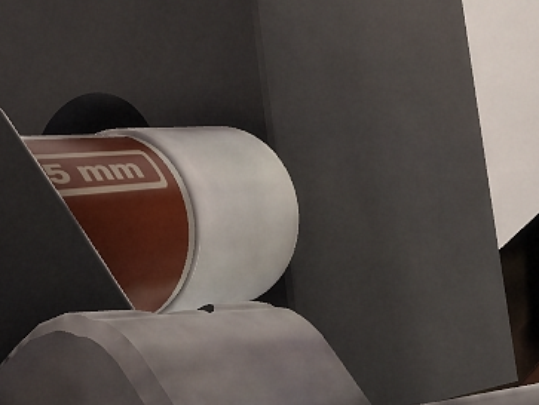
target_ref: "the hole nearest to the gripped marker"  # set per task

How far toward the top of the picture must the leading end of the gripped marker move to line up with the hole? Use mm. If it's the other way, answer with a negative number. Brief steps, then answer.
Leading end at (223, 215), hole at (94, 177)
Gap along the axis ≈ 2.3 mm
Pushed straight in, it lands at (236, 215)
Its miss has a component of 34.4 px toward the bottom of the picture
Scale that way ≈ 9.35 px/mm
Offset = 34.4 / 9.35 = 3.7 mm
=> 3.7
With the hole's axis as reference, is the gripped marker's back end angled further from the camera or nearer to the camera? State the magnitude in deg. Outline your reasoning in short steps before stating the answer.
If it were straight, the gripped marker would be seen about 35° from end-on
It's seen about 34° from end-on
Its back end leans 35 - 34 = 1° nearer to the camera, so its leading end points further from the camera
=> nearer, 1°
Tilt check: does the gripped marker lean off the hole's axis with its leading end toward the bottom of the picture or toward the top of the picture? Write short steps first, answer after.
Leading end at (223, 215)
10 mm back along its center line: (164, 222)
If it were straight, that would be at (162, 215)
The difference has a component of 7.4 px toward the bottom of the picture
At about 10.54 px/mm, that's 7.4 / 10.54 = 0.7 mm
Its back end leans asin(0.7 / 10) = 4° that way, so its leading end points toward the top of the picture
=> up
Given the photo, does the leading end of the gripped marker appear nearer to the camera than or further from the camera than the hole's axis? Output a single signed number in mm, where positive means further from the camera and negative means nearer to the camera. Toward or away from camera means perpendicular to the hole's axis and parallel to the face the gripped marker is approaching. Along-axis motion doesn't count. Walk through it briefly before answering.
Leading end at (223, 215), hole at (94, 177)
Gap along the axis ≈ 2.3 mm
Pushed straight in, it lands at (236, 215)
Its miss has a component of 143.2 px nearer to the camera
Scale that way ≈ 7.36 px/mm
Offset = 143.2 / 7.36 = 19.5 mm
=> -19.5
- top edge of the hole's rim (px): (96, 92)
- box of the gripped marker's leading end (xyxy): [152, 126, 300, 304]
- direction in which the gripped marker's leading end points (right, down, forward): [0.56, -0.02, 0.82]
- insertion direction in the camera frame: [0.58, 0.05, 0.81]
